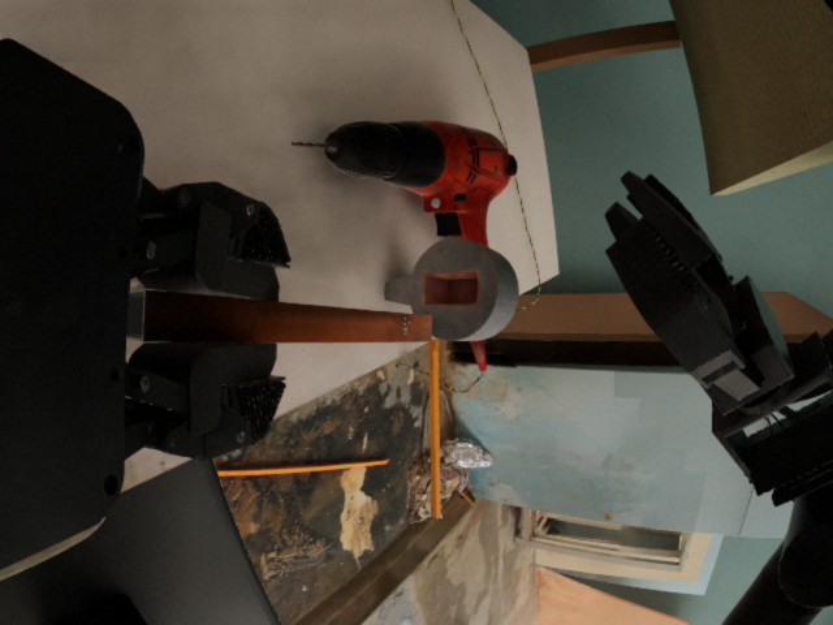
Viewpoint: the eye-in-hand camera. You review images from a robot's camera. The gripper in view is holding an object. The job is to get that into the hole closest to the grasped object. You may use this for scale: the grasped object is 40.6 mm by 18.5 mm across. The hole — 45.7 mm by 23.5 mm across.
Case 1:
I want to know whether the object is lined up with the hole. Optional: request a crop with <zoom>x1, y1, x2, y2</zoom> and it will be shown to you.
<zoom>230, 180, 550, 500</zoom>
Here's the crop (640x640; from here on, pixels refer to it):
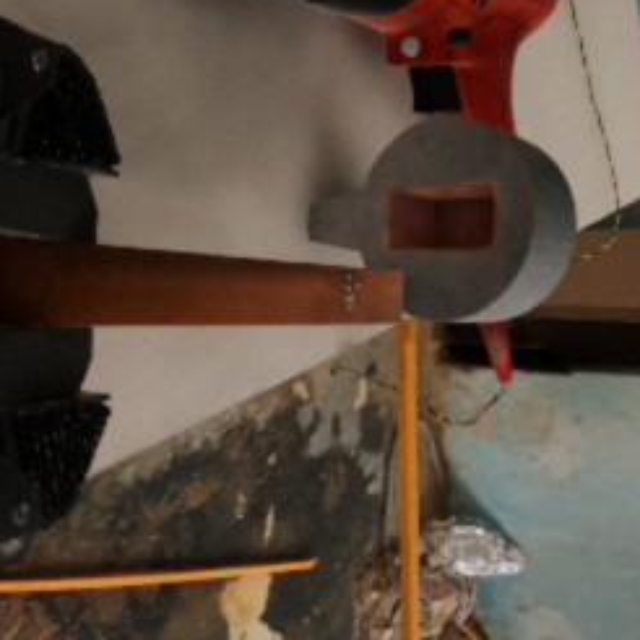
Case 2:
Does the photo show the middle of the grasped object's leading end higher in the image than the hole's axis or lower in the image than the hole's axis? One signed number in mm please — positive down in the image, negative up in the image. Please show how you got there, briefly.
Leading end at [355, 296], hole at [440, 217]
Gap along the axis ≈ 26.4 mm
Pushed straight in, it lands at [396, 297]
Its miss has a component of 84.5 px down in the image
Scale that way ≈ 2.63 px/mm
Offset = 84.5 / 2.63 = 32.1 mm
Answer: 32.1
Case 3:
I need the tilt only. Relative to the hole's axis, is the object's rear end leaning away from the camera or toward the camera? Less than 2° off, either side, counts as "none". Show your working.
Leading end at [355, 296]
50 mm back along its center line: [266, 293]
If it were straight, that would be at [259, 293]
The difference has a component of 5.9 px toward the camera
At about 2.34 px/mm, that's 5.9 / 2.34 = 2.5 mm
Its rear end leans asin(2.5 / 50) = 3° that way, so its leading end points away from the camera
Answer: Toward
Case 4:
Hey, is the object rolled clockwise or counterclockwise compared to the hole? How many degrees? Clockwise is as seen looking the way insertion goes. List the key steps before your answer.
Across its leading end, its midline runs from [354, 322] to [356, 271]
Matched to the hole, that would run from [354, 322] to [356, 271]
So it's rolled about 0°
Answer: 0°
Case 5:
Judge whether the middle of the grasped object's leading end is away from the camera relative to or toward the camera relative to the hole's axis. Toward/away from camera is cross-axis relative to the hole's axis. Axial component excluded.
Away
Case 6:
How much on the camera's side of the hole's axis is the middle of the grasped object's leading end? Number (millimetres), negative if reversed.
-16.0
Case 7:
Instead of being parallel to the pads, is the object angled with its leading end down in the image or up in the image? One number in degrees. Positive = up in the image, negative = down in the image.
0
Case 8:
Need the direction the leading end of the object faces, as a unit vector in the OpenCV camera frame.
[0.54, 0.05, 0.84]
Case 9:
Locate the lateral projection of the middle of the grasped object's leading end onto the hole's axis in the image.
[401, 210]
